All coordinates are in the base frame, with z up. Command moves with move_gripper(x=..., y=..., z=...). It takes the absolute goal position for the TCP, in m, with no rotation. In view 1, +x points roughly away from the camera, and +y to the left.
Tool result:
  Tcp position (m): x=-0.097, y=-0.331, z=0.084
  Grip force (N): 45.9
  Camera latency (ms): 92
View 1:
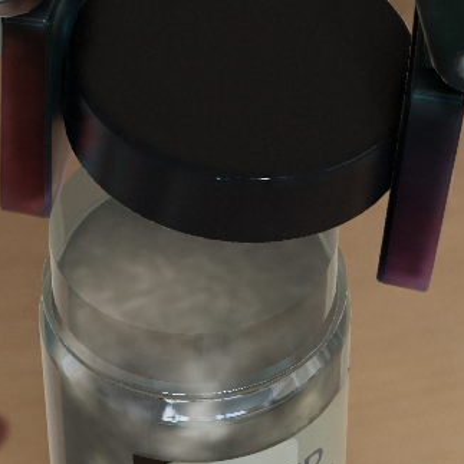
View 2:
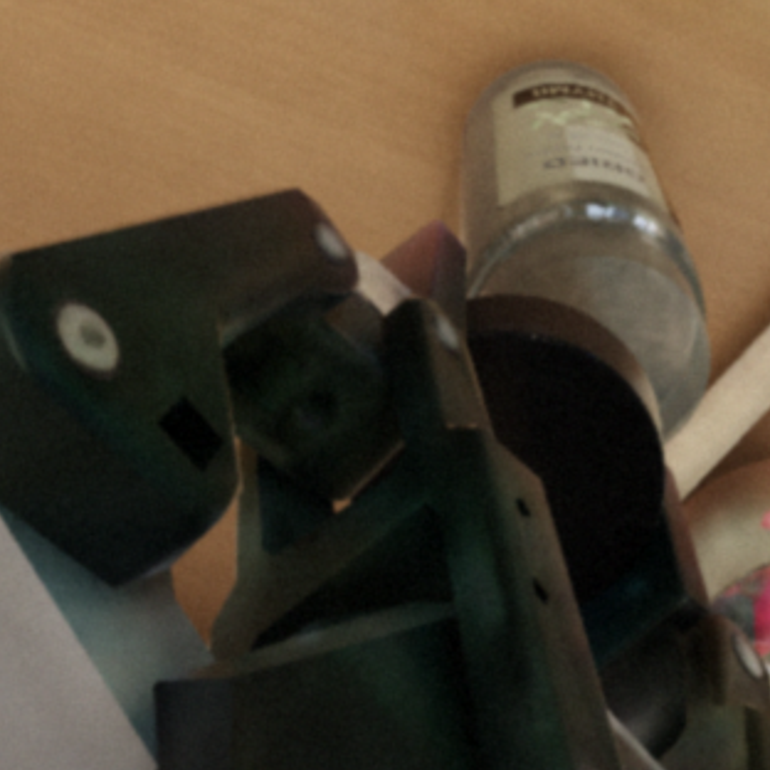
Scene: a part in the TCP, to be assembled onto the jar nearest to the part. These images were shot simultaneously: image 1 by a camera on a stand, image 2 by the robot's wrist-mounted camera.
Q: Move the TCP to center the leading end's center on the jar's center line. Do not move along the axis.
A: move_gripper(x=-0.110, y=-0.326, z=0.084)
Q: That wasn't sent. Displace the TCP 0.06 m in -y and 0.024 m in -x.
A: move_gripper(x=-0.121, y=-0.391, z=0.084)
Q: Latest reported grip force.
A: 45.9 N
